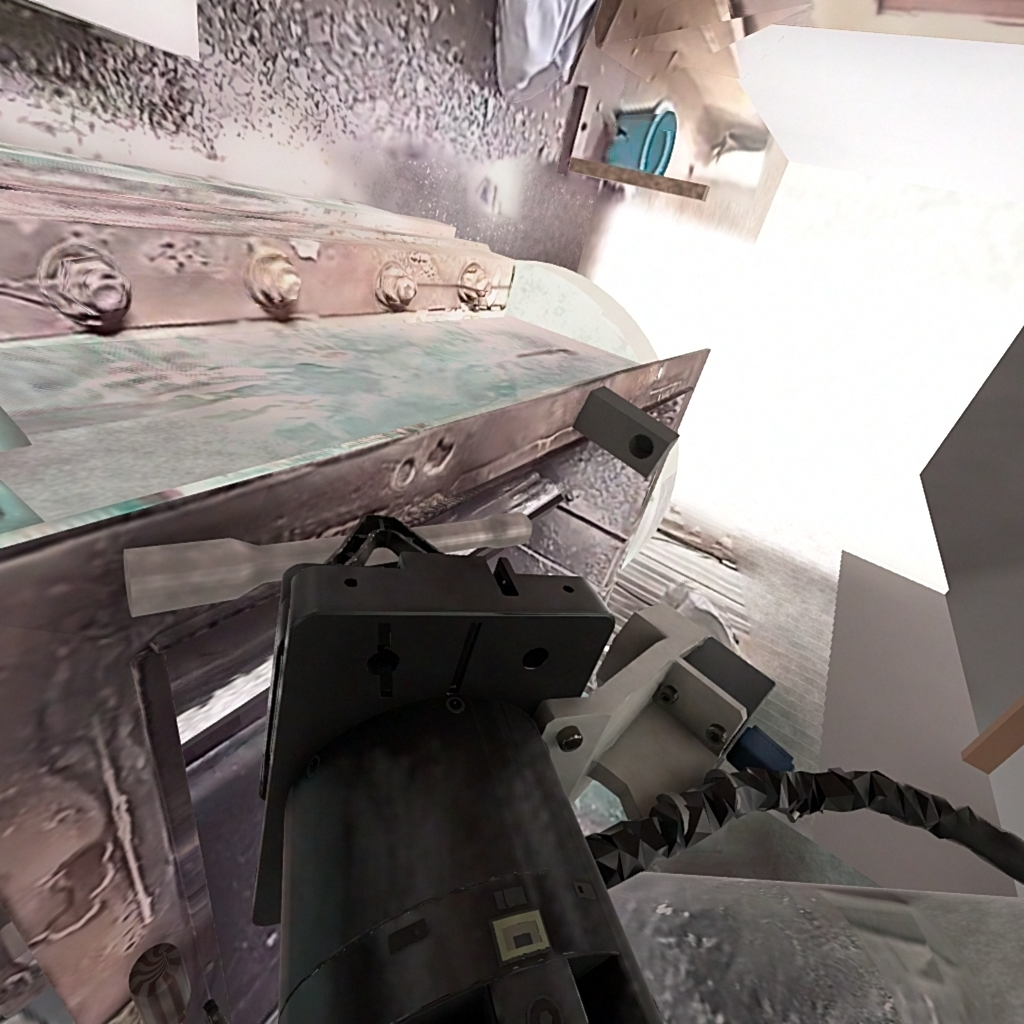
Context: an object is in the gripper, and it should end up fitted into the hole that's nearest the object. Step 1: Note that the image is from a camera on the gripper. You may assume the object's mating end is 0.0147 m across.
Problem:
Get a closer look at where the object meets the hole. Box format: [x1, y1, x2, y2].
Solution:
[390, 380, 670, 660]
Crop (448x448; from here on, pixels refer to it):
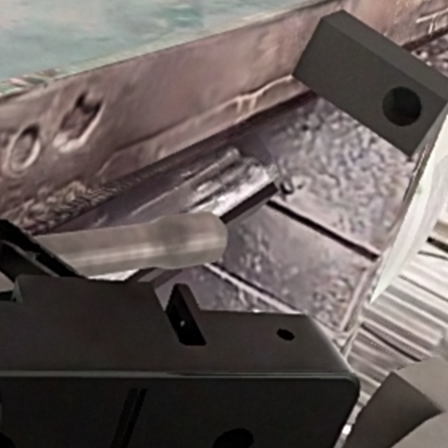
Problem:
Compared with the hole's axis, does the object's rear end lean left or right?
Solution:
left
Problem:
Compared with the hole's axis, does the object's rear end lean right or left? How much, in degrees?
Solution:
left, 18 degrees
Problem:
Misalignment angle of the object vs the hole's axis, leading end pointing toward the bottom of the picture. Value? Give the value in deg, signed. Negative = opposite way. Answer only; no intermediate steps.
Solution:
10
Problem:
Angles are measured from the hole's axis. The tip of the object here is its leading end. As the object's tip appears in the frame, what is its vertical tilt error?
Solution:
Tip tilted down
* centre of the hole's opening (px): x=401, y=106
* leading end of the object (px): x=216, y=235
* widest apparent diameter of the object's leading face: 43 px
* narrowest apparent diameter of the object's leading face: 28 px
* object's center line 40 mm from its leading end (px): x=100, y=251
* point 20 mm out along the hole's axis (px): x=385, y=118
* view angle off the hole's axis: 24 degrees
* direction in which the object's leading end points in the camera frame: [0.76, -0.08, 0.65]
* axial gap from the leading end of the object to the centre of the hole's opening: 156 mm
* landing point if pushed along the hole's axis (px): x=401, y=106
